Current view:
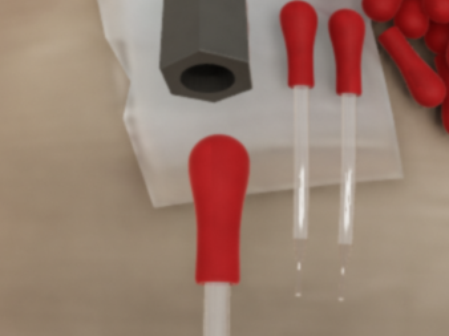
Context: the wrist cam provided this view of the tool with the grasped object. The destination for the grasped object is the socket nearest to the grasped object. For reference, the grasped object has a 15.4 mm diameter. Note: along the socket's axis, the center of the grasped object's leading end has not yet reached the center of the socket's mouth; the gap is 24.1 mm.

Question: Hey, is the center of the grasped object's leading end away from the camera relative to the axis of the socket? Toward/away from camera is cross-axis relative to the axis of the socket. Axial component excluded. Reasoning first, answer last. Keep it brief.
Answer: Leading end at (219, 137), socket at (207, 79)
Gap along the axis ≈ 24.1 mm
Pushed straight in, it lands at (218, 60)
Its miss has a component of 18.2 px toward the camera
Scale that way ≈ 1.92 px/mm
Offset = 18.2 / 1.92 = 9.5 mm
Answer: No

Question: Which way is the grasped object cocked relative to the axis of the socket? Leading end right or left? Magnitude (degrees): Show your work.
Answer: Leading end at (219, 137)
30 mm back along its center line: (217, 252)
If it were straight, that would be at (219, 252)
The difference has a component of 1.4 px left
At about 4.23 px/mm, that's 1.4 / 4.23 = 0.3 mm
Its tail end leans asin(0.3 / 30) = 1° that way, so its leading end points right
Answer: Right, 1°
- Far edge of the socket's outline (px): (207, 93)
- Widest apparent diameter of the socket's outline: 55 px
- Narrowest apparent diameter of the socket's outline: 29 px
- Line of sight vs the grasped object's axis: 64°
